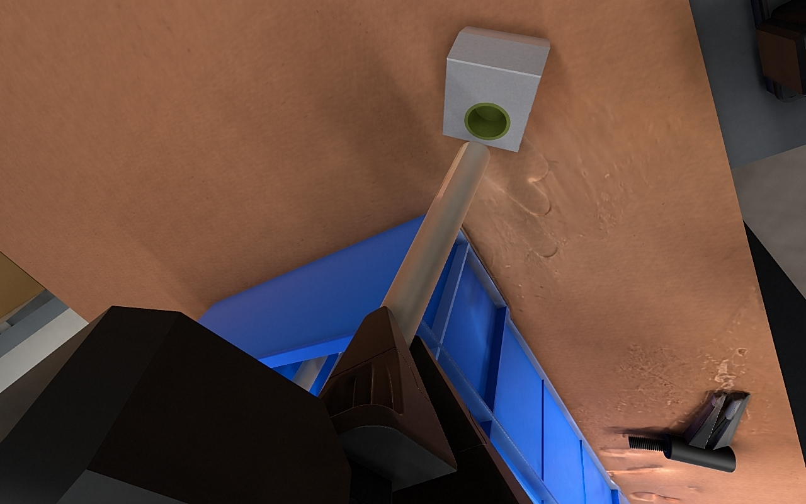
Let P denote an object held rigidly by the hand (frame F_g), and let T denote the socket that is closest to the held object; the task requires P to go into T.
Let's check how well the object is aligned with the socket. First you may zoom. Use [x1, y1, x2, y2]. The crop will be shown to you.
[340, 90, 540, 290]
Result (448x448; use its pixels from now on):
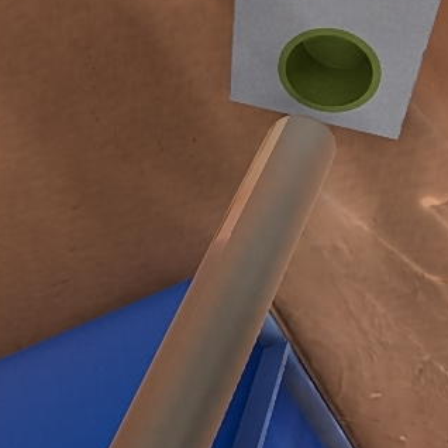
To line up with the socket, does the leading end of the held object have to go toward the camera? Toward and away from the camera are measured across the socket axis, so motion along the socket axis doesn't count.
Yes
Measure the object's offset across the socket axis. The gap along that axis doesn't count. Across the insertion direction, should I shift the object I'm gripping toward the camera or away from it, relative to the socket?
I should shift it toward the camera.
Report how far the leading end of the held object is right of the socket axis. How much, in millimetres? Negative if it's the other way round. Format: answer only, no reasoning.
0
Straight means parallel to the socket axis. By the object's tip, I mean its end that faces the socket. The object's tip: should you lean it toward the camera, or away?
toward
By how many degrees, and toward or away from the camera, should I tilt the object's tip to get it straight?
5 degrees, toward the camera.
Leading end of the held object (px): (302, 140)
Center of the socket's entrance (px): (328, 72)
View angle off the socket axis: 43 deg
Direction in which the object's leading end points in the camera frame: [0.39, -0.77, 0.50]
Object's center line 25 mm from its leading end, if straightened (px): (275, 214)
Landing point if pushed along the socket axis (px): (326, 77)
